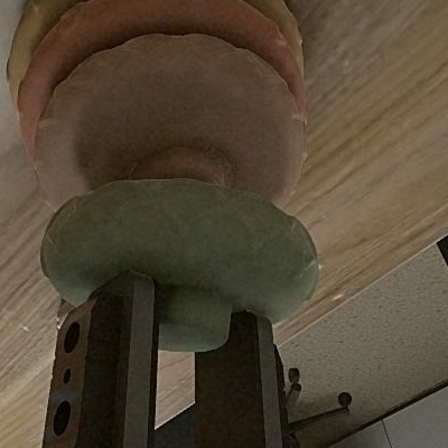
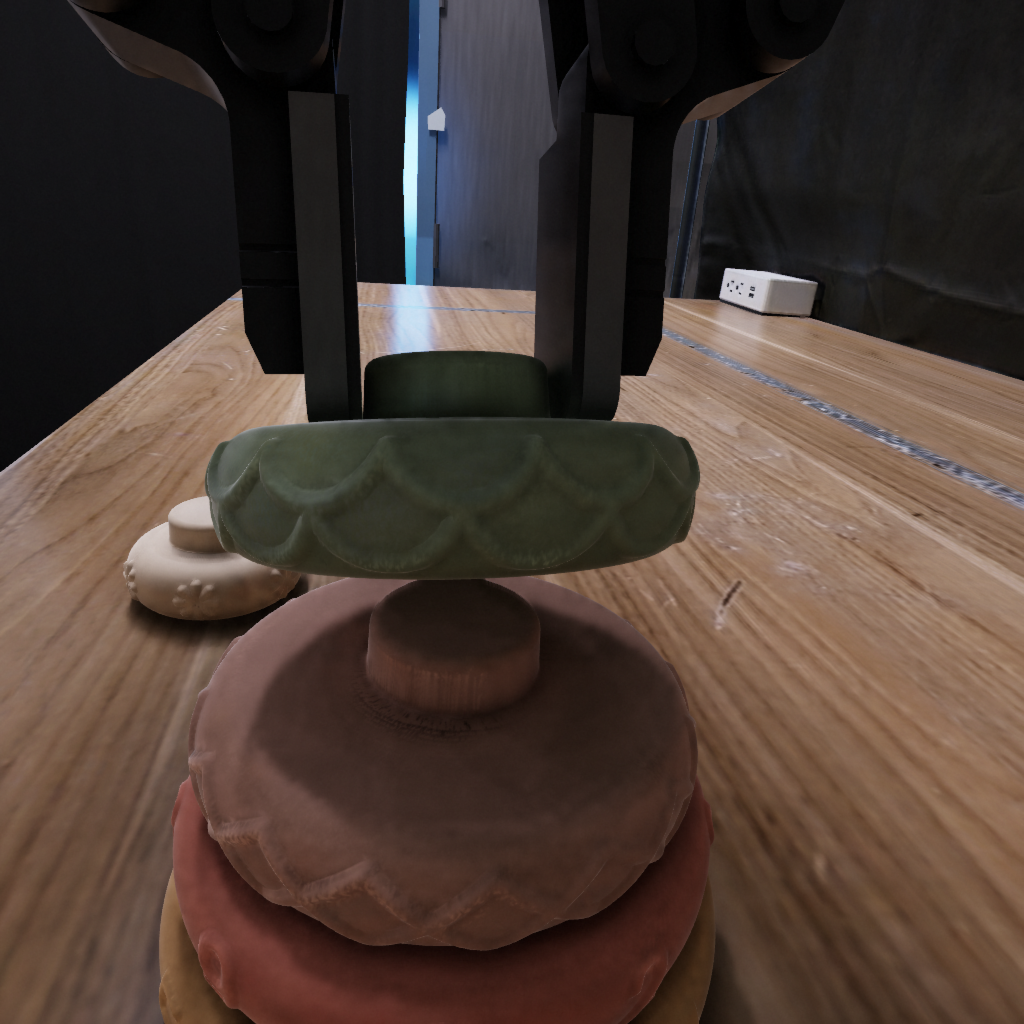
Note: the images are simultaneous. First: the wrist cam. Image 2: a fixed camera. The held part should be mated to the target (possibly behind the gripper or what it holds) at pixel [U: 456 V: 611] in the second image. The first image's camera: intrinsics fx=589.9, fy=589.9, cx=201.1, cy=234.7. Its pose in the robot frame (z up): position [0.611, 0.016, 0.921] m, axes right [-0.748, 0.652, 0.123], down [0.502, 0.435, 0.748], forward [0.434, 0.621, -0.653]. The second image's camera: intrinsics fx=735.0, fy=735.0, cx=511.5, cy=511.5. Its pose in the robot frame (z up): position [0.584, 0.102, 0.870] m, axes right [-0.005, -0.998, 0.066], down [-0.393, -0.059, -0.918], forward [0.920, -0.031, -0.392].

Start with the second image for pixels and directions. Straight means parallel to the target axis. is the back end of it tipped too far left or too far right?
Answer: left

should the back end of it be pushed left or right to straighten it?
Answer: right

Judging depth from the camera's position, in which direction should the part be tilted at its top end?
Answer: Toward the camera's position

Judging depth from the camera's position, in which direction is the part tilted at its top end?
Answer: Away from the camera's position

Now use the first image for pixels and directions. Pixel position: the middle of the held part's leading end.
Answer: [182, 237]

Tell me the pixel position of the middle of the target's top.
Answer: [178, 207]

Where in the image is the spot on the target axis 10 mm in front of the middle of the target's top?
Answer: [182, 235]

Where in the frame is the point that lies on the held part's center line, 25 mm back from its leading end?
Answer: [173, 333]

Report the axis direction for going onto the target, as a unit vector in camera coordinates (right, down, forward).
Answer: [-0.12, -0.75, 0.65]

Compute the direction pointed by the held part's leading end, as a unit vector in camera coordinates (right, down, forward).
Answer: [0.07, -0.90, 0.44]

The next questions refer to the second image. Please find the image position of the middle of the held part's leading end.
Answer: [459, 546]

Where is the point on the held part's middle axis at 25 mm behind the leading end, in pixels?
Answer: [456, 371]

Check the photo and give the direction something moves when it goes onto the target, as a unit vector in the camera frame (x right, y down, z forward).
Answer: [-0.07, 0.92, 0.39]

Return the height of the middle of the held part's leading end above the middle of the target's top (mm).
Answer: 11.0 mm

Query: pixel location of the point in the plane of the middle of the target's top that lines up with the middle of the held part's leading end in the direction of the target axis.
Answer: [456, 612]

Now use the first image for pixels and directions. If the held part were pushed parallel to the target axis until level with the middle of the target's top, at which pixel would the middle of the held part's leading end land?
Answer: [178, 206]
